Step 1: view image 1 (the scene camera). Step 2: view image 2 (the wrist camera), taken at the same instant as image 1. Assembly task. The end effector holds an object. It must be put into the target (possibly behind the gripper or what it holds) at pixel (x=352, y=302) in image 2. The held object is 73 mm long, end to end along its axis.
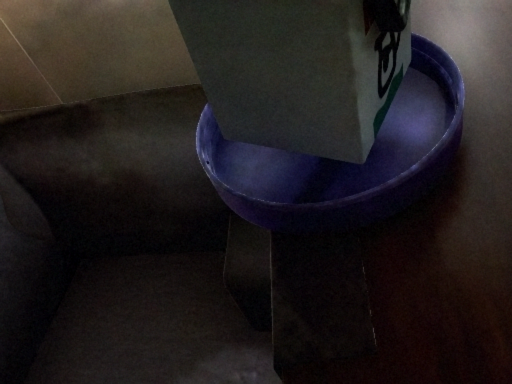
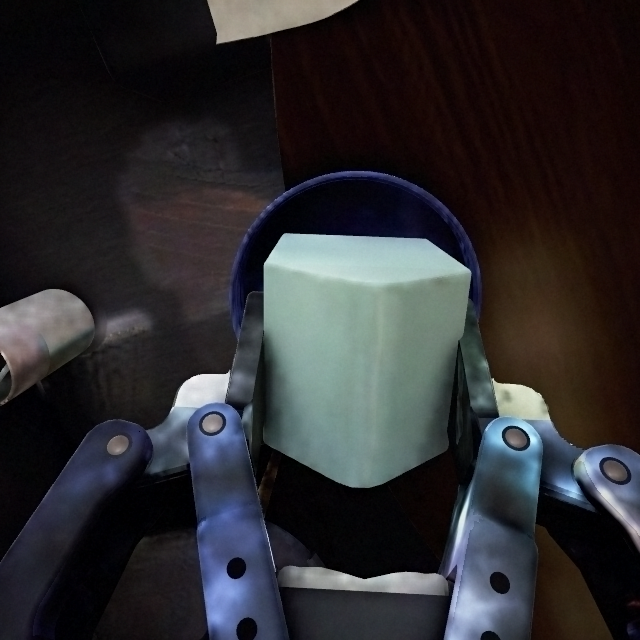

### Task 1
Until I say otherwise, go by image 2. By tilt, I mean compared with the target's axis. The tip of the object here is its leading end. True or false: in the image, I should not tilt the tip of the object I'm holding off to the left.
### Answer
True

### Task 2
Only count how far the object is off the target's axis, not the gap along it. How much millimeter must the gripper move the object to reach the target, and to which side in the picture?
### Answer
0.6 mm to the right
